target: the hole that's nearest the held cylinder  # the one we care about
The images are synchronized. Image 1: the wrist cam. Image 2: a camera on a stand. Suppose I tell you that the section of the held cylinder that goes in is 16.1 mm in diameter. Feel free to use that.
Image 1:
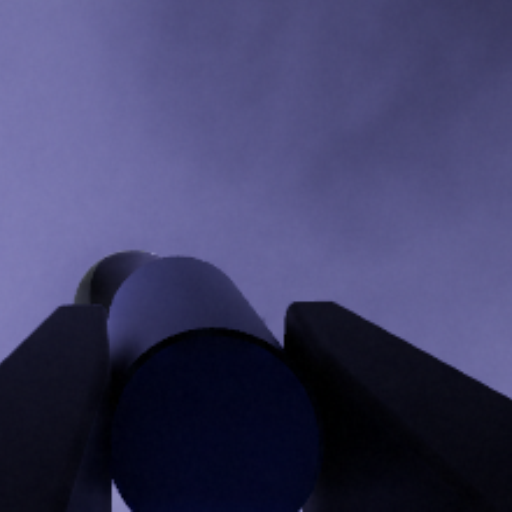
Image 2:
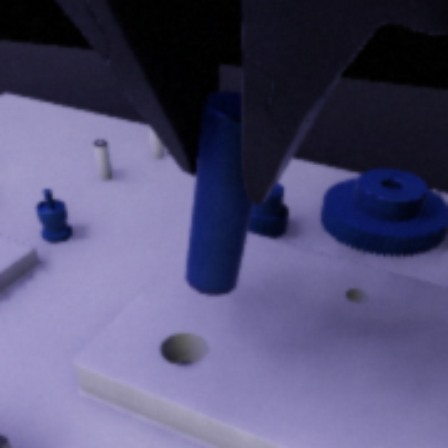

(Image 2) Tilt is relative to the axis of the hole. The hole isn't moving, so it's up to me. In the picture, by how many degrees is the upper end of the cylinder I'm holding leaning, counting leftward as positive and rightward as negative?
-7.7°
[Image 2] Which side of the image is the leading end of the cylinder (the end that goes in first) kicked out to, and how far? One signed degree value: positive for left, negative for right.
7.7°
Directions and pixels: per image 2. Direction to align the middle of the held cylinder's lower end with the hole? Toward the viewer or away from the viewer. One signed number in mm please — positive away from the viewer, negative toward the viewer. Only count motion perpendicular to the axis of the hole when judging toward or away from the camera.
1.2
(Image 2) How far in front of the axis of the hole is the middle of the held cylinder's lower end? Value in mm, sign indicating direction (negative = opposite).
1.2
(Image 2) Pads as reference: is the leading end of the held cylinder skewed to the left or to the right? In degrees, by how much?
1.7° right
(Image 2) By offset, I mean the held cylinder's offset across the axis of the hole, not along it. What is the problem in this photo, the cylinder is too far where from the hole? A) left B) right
B
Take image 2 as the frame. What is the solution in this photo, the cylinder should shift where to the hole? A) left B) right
A
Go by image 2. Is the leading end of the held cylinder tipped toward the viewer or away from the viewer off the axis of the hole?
away
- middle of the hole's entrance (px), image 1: x=134, y=312
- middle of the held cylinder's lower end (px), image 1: x=178, y=326
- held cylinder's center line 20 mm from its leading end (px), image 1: x=190, y=361
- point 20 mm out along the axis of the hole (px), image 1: x=114, y=342
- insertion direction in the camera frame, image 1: [0.16, 0.02, 0.99]
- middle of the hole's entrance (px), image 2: x=184, y=348
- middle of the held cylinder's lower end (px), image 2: x=211, y=279
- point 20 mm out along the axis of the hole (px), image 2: x=182, y=300
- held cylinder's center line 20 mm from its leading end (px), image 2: x=220, y=220
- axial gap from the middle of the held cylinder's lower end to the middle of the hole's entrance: 28.4 mm
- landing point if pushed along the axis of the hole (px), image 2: x=211, y=349
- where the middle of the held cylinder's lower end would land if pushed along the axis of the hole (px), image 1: x=196, y=286
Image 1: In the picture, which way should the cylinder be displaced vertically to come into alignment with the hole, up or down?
Down
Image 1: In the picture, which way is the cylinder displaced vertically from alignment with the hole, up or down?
Up
